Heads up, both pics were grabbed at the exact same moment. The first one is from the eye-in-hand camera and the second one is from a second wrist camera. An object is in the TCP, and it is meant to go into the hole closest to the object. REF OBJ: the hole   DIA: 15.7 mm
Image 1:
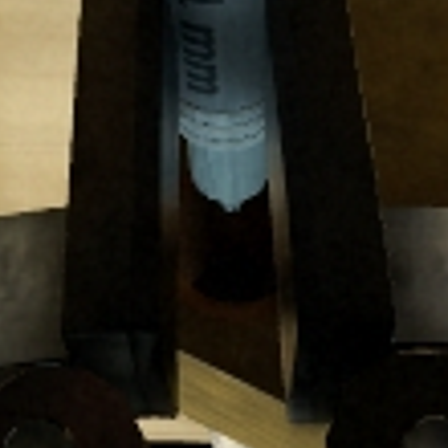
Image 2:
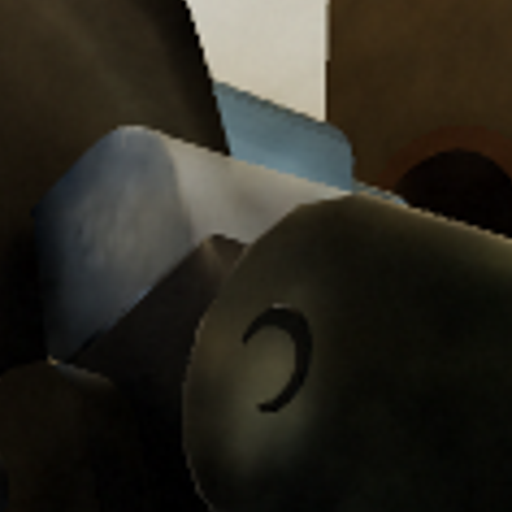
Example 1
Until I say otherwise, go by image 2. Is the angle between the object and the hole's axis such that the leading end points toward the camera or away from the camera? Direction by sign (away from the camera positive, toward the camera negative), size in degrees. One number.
-4

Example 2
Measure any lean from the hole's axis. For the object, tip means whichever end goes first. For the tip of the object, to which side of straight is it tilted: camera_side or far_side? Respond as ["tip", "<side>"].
["tip", "camera_side"]

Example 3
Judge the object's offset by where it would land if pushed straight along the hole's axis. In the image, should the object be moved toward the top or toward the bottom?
Bottom

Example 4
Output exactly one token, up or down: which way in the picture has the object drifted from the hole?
up

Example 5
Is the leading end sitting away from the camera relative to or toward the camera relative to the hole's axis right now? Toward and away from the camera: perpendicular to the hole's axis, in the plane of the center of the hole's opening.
Away
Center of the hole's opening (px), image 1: [236, 236]
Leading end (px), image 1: [232, 205]
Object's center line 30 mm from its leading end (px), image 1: [223, 63]
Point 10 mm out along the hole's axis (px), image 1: [234, 205]
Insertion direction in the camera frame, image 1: [0.07, 0.55, 0.83]
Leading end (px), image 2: [404, 218]
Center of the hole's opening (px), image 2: [444, 254]
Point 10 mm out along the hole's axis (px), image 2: [348, 227]
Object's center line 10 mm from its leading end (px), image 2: [303, 180]
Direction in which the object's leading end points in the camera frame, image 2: [0.79, 0.30, 0.53]
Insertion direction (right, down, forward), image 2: [0.77, 0.24, 0.59]
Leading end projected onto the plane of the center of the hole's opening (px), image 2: [428, 225]
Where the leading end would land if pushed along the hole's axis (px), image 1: [232, 213]
